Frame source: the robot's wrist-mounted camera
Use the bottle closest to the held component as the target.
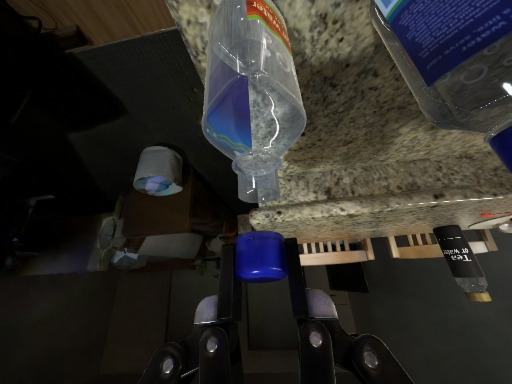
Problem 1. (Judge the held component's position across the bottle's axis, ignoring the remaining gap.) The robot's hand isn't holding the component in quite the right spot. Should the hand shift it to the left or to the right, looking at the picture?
It should shift it to the right.
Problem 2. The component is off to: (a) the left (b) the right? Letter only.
a
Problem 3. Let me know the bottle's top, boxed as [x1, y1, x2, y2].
[238, 187, 280, 203]
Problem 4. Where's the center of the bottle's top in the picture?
[259, 195]
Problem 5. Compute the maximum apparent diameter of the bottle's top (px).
42 px
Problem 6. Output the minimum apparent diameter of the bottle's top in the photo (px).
16 px
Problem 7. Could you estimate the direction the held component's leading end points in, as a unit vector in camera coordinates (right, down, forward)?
[-0.04, -0.81, 0.58]
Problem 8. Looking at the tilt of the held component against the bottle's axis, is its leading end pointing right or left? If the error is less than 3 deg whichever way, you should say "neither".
neither
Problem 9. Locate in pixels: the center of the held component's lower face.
[259, 240]
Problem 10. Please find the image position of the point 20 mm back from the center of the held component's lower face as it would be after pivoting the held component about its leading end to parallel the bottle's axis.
[262, 275]
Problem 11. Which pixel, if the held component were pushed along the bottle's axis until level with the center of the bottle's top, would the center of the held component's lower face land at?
[257, 203]
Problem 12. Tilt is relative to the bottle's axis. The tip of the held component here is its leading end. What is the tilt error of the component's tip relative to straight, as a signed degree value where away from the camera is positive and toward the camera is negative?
+12°
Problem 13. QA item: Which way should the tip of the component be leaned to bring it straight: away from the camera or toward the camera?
The tip should be leaned 12° toward the camera.
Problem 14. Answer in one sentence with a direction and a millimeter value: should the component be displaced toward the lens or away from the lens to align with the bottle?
It should be displaced 14.1 mm toward the lens.
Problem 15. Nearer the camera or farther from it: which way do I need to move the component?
Nearer the camera.
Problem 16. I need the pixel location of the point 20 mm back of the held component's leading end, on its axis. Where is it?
[261, 274]
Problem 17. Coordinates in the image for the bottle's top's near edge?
[258, 187]
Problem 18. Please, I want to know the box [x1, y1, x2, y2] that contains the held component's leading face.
[235, 230, 284, 248]
